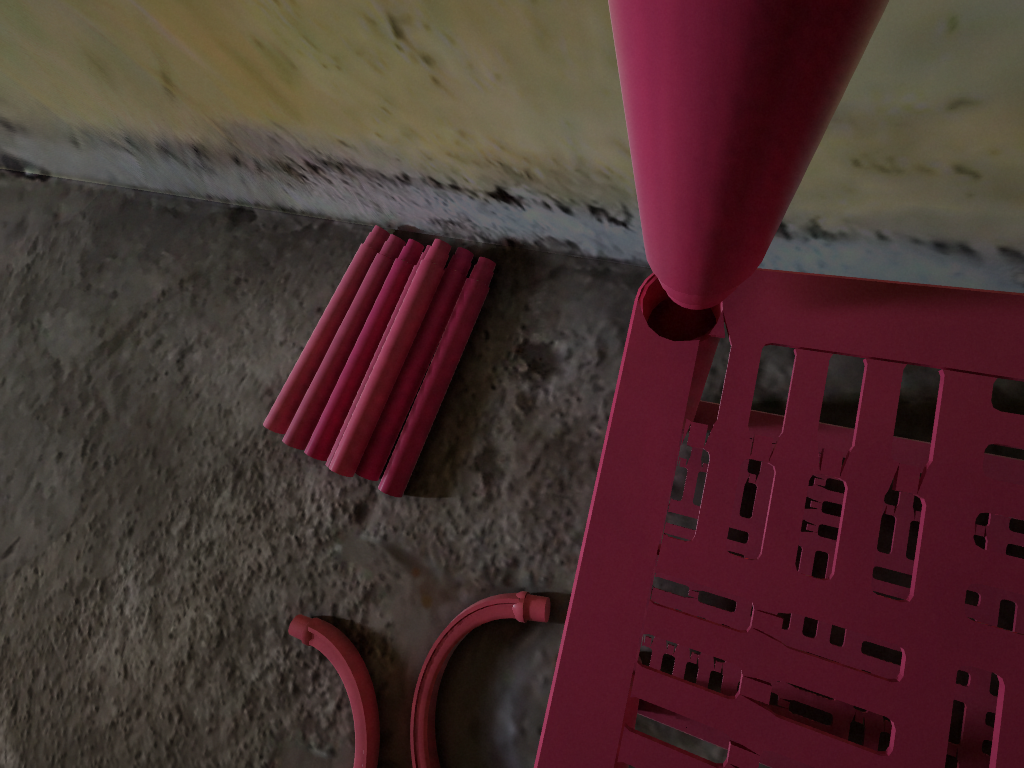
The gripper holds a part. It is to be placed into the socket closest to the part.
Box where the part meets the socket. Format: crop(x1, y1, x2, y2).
crop(510, 30, 840, 360)
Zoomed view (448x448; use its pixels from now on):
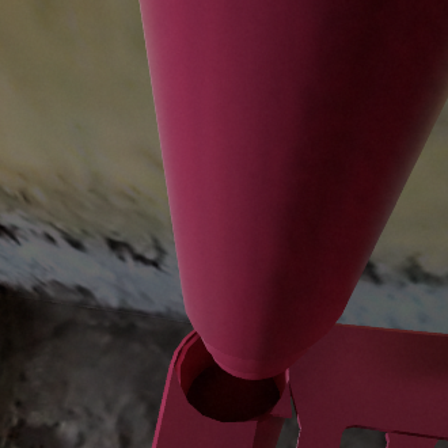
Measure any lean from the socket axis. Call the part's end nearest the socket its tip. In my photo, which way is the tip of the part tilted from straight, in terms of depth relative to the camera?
Away from the camera
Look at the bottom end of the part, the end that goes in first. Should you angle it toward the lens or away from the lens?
toward
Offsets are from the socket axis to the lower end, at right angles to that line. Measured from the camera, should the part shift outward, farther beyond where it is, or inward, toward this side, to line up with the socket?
Inward
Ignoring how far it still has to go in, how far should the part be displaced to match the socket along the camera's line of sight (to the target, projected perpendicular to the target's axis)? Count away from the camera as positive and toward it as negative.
-4 mm
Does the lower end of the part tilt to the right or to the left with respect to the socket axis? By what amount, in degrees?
0°
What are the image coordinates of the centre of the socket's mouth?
(233, 372)
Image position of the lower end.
(256, 334)
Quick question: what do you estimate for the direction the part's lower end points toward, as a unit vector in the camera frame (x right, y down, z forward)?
[0.31, 0.11, 0.94]
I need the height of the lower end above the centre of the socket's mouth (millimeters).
11 mm
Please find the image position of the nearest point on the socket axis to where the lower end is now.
(233, 354)
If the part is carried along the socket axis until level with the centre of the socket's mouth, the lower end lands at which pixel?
(254, 353)
